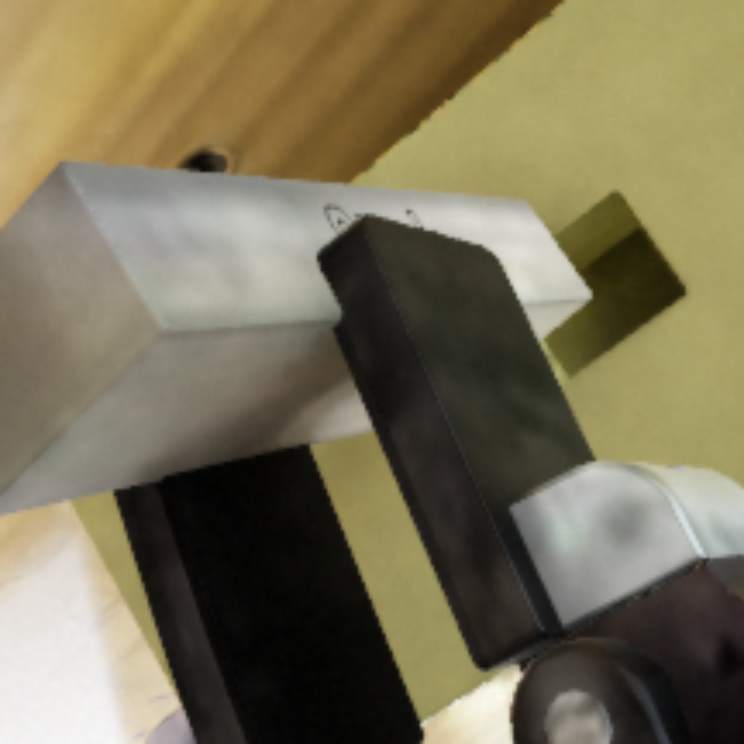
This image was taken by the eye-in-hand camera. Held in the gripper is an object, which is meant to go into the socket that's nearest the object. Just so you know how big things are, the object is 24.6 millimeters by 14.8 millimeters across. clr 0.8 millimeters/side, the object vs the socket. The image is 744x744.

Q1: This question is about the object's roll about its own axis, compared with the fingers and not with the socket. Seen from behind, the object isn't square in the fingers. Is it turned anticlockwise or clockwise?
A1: anticlockwise

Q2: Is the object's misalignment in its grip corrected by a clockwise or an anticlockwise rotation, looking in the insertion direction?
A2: Clockwise

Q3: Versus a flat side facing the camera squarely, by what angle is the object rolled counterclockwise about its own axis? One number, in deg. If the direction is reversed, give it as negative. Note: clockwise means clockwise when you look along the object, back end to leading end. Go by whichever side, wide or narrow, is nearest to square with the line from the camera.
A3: 32

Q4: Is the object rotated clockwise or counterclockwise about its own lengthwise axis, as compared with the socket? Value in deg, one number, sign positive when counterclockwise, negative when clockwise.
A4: 1

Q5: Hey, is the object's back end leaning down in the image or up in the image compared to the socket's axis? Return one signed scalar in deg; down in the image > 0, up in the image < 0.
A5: 4

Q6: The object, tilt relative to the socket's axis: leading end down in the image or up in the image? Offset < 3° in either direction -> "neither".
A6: up

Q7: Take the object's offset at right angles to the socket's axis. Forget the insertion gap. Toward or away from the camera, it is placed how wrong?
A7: Too far away from the camera

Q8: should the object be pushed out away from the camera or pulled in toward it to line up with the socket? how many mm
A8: pulled in toward the camera, 6.5 mm

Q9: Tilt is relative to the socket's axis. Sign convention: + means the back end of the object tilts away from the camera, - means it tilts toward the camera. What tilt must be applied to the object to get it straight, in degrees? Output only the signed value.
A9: -4

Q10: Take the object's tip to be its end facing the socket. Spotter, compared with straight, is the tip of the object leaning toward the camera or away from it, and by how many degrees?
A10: Toward the camera, 4°
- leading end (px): (486, 308)
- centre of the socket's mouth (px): (571, 300)
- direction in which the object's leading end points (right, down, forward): [0.45, -0.09, 0.89]
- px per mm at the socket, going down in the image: 7.8
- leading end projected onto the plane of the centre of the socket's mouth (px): (523, 311)
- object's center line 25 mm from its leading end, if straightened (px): (393, 302)
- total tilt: 5°
